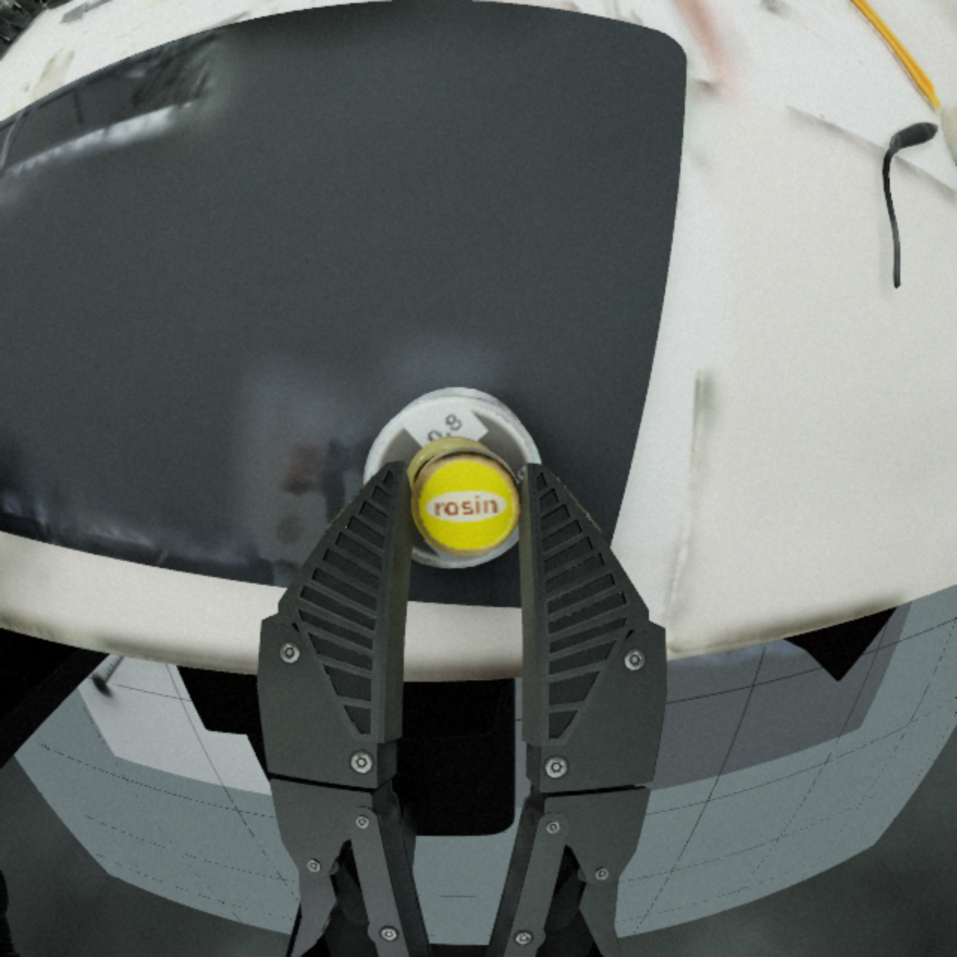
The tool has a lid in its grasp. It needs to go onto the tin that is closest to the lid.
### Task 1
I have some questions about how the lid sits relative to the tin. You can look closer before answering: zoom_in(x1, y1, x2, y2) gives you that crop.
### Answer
zoom_in(390, 390, 630, 630)
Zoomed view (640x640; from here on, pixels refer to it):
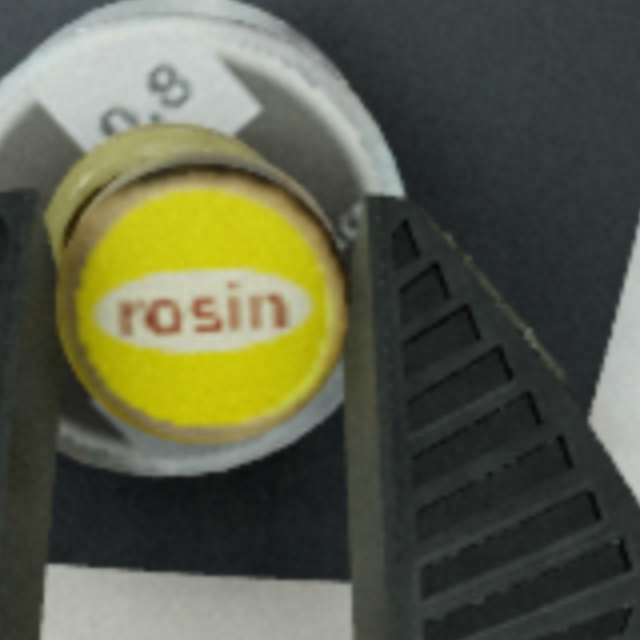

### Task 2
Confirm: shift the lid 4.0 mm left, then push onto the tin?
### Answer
Yes. It's already straight, so go ahead.
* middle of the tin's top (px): (167, 274)
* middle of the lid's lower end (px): (204, 288)
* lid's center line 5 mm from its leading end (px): (203, 303)
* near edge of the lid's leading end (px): (217, 150)
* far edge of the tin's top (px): (158, 389)
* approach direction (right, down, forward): [-0.01, -0.25, 0.97]
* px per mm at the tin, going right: 9.2
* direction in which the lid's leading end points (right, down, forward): [0.00, -0.26, 0.96]
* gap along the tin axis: 3.2 mm
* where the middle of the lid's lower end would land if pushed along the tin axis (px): (204, 280)
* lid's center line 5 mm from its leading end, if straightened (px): (203, 303)
